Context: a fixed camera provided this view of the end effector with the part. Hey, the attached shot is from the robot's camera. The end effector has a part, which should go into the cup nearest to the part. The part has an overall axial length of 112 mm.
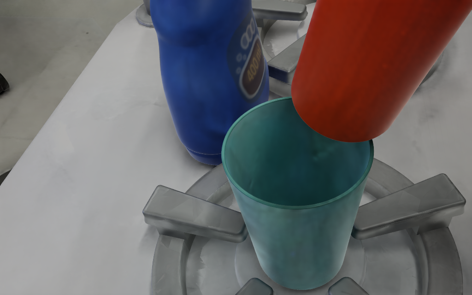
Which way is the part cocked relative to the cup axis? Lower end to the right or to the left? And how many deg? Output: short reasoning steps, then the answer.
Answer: Lower end at [343, 97]
30 mm back along its center line: [374, 33]
If it were straight, that would be at [348, 16]
The difference has a component of 25.1 px to the right
At about 3.79 px/mm, that's 25.1 / 3.79 = 6.6 mm
Its rear end leans asin(6.6 / 30) = 13° that way, so its lower end points to the left
Answer: 13 degrees left
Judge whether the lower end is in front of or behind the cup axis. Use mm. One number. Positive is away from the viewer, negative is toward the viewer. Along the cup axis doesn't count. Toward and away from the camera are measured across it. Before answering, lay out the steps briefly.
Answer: Lower end at [343, 97], cup at [295, 146]
Gap along the axis ≈ 7.6 mm
Pushed straight in, it lands at [342, 113]
Its miss has a component of 32.3 px away from the viewer
Scale that way ≈ 2.18 px/mm
Offset = 32.3 / 2.18 = 14.8 mm
Answer: 14.8
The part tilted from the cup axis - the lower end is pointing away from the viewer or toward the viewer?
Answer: Away
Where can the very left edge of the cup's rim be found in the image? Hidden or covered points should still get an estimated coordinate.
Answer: [225, 145]
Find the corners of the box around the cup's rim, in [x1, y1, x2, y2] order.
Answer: [225, 97, 370, 205]
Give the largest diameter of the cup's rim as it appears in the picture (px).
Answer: 145
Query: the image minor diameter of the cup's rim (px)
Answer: 107
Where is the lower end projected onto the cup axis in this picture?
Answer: [294, 129]
